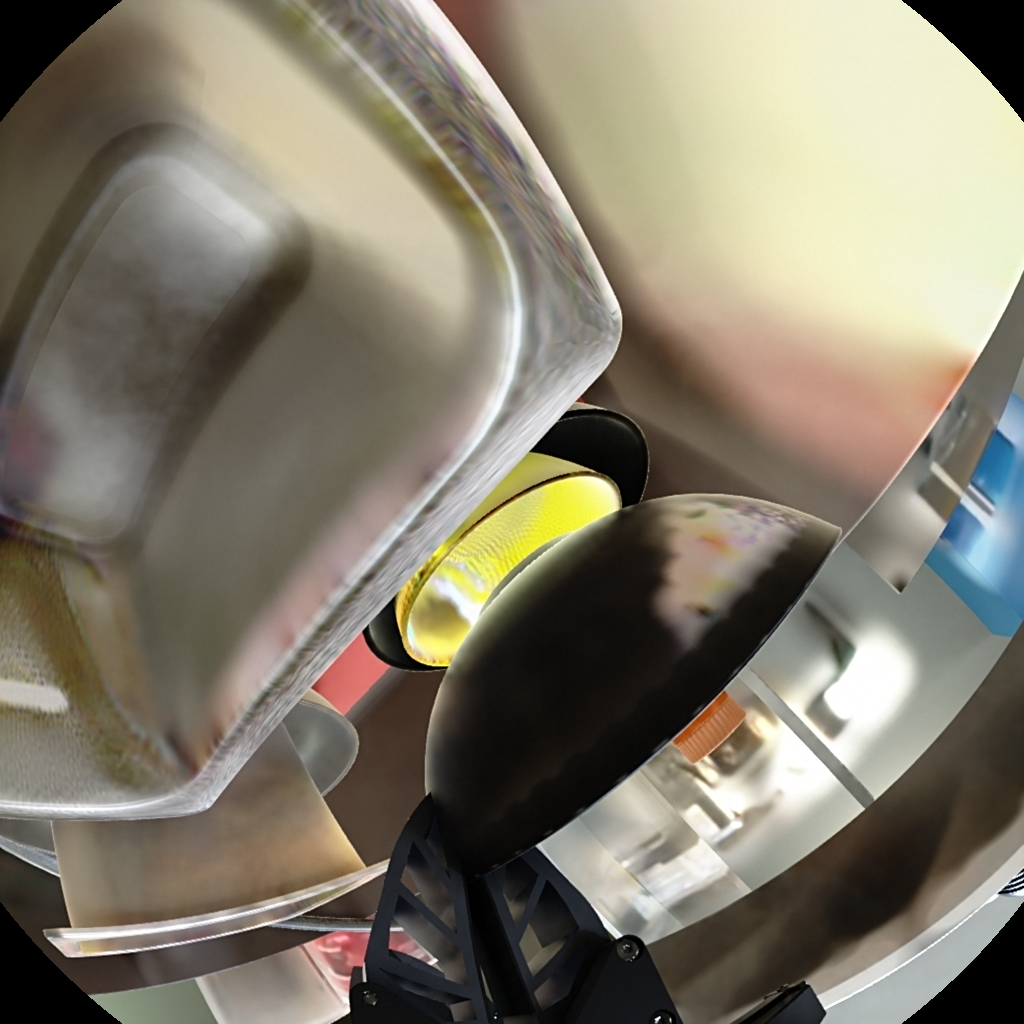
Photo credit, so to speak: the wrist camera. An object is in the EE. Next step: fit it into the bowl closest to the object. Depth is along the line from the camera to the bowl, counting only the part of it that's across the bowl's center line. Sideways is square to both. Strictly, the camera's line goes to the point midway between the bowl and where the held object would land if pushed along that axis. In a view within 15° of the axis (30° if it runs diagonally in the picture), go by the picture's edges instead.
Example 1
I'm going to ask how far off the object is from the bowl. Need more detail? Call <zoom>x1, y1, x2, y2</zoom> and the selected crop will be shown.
<zoom>230, 290, 780, 840</zoom>
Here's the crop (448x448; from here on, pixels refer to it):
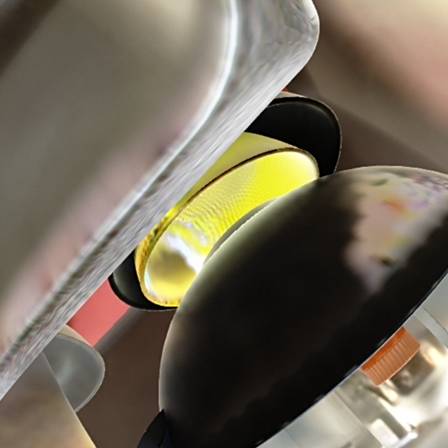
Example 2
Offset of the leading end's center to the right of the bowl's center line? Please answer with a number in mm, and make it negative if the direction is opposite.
3.1
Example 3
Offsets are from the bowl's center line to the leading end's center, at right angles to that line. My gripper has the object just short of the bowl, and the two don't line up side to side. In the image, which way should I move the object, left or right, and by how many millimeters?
Left, 3.1 mm
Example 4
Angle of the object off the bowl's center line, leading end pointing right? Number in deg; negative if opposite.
-1
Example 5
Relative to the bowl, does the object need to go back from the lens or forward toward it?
Back from the lens, 7.4 mm.
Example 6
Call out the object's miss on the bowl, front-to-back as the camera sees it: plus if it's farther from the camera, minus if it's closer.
-7.4 mm
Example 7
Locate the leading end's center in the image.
x=253, y=245
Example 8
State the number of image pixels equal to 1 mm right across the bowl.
1.9
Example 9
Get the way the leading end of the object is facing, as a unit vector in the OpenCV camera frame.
[-0.60, -0.60, 0.54]
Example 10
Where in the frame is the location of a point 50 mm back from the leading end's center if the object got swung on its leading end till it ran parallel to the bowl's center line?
x=321, y=323
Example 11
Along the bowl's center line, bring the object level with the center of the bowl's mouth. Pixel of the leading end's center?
x=237, y=228
